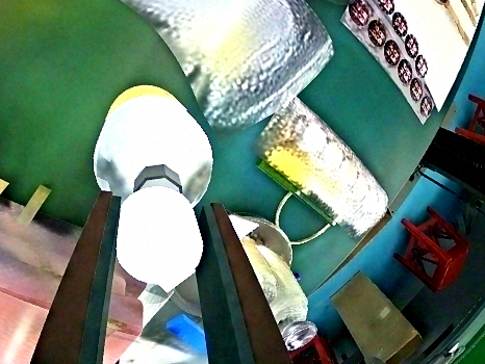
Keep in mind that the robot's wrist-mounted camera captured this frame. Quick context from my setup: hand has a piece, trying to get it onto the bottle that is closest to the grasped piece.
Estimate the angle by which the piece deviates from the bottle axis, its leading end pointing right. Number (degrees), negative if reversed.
+1
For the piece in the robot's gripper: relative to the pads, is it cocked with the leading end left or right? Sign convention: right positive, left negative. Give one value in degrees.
-1
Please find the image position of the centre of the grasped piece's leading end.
x=156, y=220
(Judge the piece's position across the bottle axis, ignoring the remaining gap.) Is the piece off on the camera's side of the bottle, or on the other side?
the camera's side
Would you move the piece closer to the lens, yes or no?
No
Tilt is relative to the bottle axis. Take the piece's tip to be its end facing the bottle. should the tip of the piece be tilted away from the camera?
yes
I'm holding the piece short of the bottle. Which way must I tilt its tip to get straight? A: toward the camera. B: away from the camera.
B
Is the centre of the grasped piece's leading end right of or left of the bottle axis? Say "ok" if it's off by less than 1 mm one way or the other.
left
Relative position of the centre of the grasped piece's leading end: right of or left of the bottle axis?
left
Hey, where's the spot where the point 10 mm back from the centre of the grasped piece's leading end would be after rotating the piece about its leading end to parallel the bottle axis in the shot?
x=157, y=235
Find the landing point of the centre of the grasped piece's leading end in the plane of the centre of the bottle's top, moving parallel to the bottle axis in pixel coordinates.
x=154, y=192
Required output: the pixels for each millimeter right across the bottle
2.2
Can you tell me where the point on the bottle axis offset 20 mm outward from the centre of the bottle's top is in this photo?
x=160, y=221
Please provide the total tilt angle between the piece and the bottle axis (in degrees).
5
